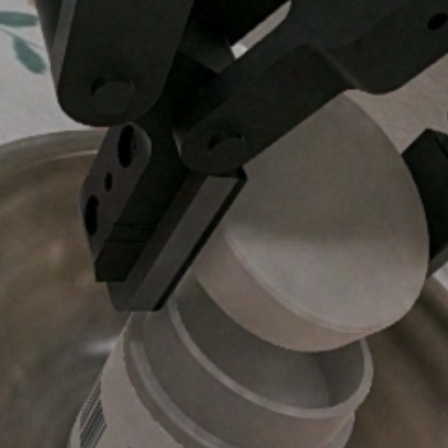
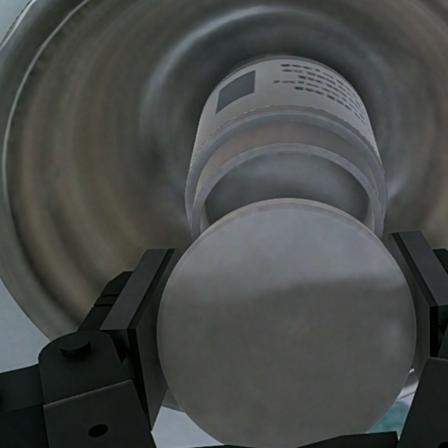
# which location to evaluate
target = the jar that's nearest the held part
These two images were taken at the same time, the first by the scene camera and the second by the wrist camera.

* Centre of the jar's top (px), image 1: (273, 322)
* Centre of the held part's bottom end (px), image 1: (286, 219)
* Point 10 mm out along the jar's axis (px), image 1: (298, 284)
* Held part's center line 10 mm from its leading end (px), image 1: (319, 197)
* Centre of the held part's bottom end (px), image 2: (288, 317)
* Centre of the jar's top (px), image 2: (288, 229)
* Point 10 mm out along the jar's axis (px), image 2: (289, 256)
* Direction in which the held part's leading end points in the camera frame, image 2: [-0.04, -0.05, 1.00]
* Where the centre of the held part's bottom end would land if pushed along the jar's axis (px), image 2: (286, 274)
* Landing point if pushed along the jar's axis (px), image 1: (251, 275)
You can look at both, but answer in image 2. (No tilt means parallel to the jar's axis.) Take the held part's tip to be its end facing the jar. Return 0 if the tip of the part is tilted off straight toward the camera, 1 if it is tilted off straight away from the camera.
1
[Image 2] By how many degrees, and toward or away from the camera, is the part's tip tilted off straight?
25 degrees, away from the camera.
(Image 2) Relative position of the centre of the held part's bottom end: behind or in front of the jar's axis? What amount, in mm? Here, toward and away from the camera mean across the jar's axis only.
Behind, 12 mm
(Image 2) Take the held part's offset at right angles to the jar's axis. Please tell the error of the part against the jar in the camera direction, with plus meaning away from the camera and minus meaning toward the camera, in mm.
+12 mm
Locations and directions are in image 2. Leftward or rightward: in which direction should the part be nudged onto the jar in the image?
Rightward
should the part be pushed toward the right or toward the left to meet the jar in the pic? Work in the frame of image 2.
toward the right
